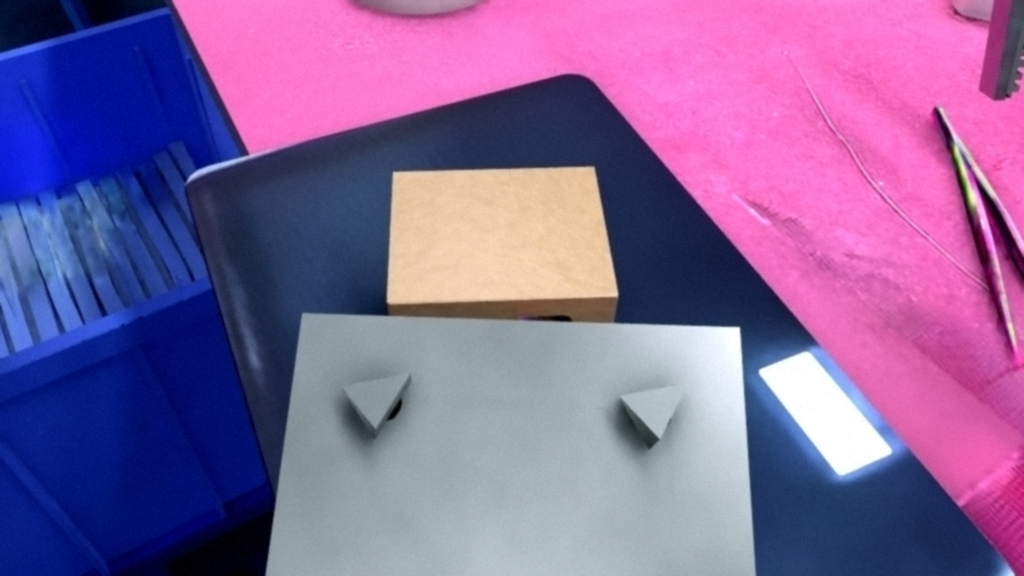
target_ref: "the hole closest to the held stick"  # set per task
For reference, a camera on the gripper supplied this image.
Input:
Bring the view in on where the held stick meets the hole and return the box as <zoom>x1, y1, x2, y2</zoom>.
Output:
<zoom>430, 220, 580, 370</zoom>
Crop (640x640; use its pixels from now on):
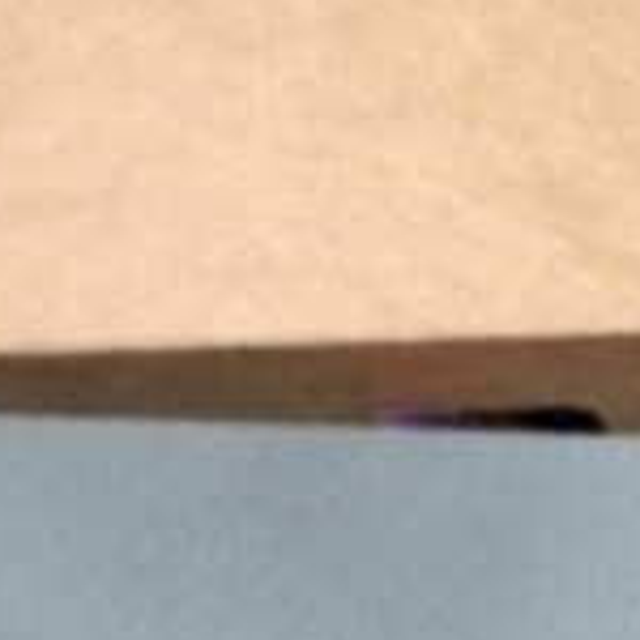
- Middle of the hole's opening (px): [513, 456]
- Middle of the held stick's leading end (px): [430, 418]
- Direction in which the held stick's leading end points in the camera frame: [0.04, -0.63, 0.77]
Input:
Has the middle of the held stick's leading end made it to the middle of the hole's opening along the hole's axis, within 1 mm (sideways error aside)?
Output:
Yes
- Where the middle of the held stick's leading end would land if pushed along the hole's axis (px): [429, 412]
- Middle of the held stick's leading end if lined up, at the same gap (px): [514, 462]
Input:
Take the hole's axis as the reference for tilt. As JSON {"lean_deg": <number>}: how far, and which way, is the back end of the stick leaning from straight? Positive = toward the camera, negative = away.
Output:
{"lean_deg": 9.8}
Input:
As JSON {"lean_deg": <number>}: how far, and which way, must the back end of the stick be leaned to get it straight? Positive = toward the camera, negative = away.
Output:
{"lean_deg": -9.8}
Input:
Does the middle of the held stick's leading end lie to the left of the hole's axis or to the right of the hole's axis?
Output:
Left
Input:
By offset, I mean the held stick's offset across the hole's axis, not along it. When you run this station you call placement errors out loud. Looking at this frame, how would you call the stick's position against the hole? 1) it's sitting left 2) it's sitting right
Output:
1
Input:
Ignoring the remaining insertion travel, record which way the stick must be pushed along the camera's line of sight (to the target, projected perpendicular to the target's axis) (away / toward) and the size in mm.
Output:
Away, 5.1 mm
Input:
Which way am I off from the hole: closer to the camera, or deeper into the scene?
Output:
Closer to the camera.
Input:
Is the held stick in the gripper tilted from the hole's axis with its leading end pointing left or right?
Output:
Right
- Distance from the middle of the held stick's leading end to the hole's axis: 7.0 mm
